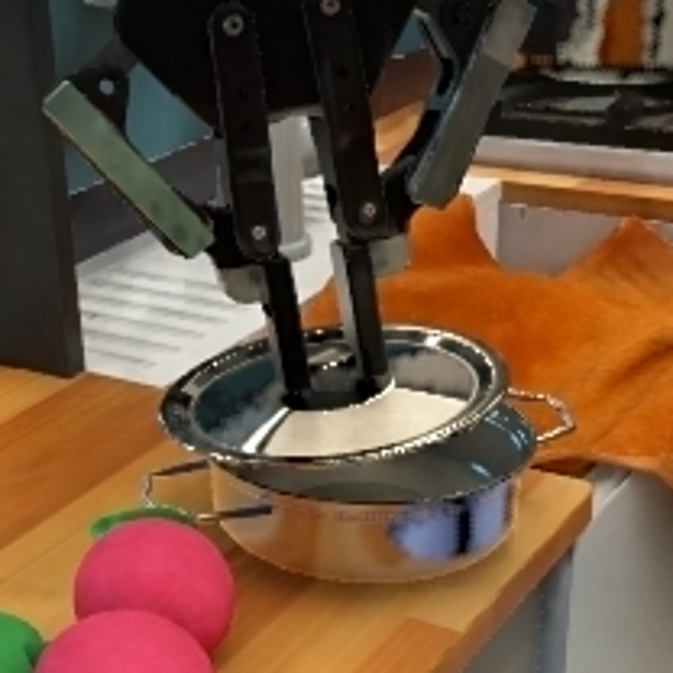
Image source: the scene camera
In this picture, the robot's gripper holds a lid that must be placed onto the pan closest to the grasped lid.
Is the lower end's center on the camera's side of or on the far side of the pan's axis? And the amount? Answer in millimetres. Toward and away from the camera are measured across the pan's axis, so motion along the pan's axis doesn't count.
Unclear from this view: somewhere between 20.0 mm to the camera's side and 10.0 mm to the camera's side. I'd look again from closer, or from another side.

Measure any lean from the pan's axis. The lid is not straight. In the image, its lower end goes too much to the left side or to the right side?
right

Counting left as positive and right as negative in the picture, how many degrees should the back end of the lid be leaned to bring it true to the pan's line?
-7°
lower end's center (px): (331, 396)
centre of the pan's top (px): (363, 429)
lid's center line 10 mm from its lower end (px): (326, 364)
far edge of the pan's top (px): (362, 367)
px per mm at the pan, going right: 3.4
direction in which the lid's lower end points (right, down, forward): [0.19, 0.92, 0.35]
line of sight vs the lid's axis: 66°
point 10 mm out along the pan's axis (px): (363, 398)
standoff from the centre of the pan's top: 17.9 mm
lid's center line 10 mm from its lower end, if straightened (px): (331, 363)
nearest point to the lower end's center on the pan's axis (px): (364, 374)
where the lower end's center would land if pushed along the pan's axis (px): (330, 452)
